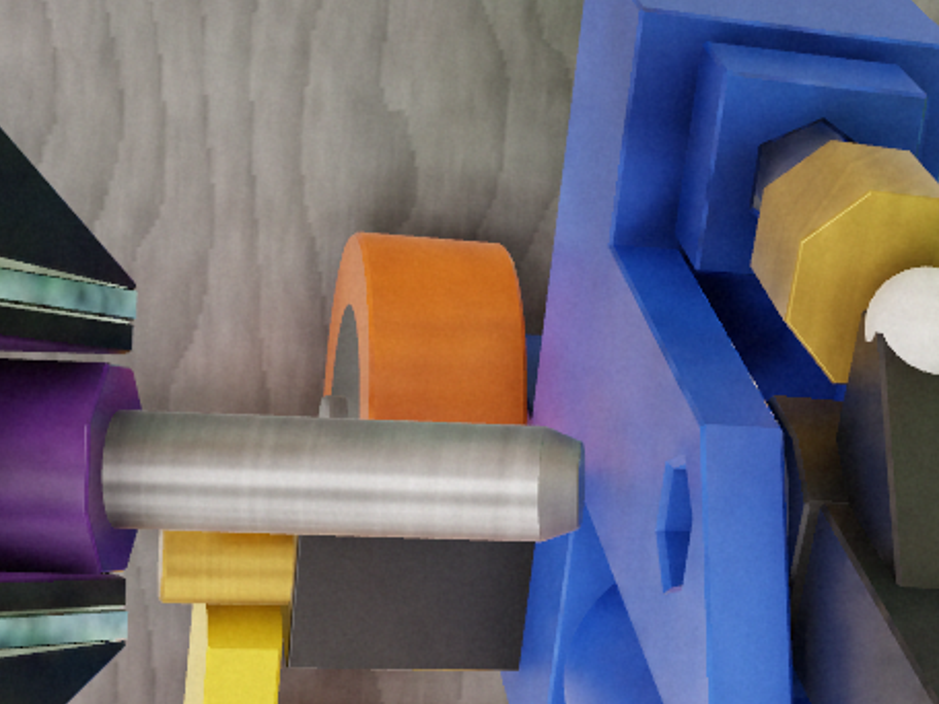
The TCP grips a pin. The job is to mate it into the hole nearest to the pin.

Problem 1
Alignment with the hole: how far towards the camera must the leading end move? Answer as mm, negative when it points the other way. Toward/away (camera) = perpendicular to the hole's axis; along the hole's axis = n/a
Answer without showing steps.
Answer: 2
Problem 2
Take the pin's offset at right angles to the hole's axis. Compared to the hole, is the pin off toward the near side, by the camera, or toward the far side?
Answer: Toward the far side, 2 mm.
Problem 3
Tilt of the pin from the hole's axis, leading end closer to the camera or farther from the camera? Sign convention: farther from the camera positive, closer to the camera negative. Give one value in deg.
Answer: -16
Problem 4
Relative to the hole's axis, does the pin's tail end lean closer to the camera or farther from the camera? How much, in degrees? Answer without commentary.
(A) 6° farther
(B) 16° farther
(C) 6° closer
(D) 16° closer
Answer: B
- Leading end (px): (581, 485)
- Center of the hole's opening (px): (674, 525)
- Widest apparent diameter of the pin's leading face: 104 px
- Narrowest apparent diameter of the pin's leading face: 9 px
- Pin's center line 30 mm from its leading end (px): (122, 469)
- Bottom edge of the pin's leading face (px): (579, 537)
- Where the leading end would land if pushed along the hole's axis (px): (668, 489)
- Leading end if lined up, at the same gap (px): (587, 521)
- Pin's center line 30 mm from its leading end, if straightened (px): (106, 461)
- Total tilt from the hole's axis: 16°
